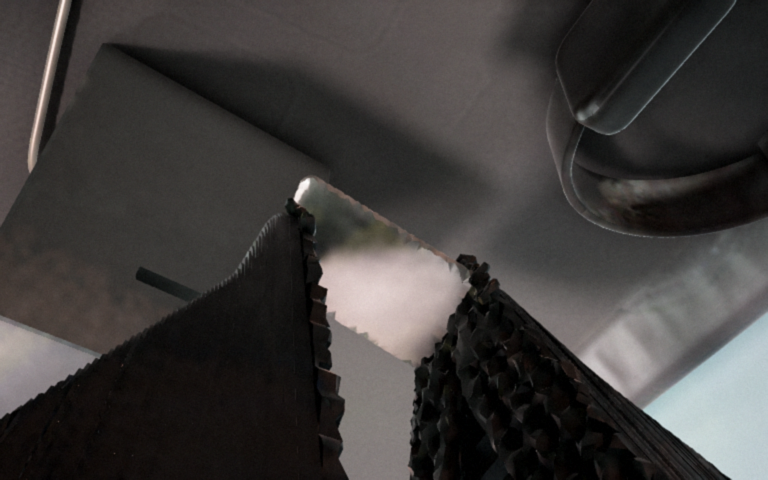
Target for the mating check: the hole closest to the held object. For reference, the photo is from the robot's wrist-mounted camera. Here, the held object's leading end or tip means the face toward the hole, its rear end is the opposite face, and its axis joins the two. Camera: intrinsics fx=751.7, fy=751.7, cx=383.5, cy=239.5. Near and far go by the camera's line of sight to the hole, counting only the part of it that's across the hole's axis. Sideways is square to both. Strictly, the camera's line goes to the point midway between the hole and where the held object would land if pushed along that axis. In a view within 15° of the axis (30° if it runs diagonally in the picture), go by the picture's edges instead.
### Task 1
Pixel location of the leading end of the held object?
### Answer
(341, 322)

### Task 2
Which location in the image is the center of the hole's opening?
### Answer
(213, 305)

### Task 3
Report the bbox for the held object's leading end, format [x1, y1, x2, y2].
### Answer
[259, 272, 423, 374]

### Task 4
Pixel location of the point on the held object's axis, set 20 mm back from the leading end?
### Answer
(391, 221)

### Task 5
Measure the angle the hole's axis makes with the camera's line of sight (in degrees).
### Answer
45°

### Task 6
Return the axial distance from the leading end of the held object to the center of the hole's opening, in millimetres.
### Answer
32.1 mm

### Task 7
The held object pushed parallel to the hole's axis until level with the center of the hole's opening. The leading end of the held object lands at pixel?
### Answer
(241, 417)

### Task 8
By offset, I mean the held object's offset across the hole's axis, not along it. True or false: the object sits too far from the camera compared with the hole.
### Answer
False

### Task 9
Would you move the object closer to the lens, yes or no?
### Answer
No

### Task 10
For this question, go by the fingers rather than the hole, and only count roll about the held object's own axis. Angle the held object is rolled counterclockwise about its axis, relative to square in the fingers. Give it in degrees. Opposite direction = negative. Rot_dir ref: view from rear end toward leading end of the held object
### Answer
-25

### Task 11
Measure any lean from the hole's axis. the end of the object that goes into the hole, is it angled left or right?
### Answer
right

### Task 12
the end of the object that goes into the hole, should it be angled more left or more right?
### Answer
left

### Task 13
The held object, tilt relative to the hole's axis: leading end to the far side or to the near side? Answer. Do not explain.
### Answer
Near side

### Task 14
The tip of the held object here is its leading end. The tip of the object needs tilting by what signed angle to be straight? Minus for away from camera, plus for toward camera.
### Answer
-3°

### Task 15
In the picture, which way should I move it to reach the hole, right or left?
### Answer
left

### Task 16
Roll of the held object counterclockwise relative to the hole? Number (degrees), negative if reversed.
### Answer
-27

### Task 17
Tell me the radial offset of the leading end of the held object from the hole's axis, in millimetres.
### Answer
24.1 mm
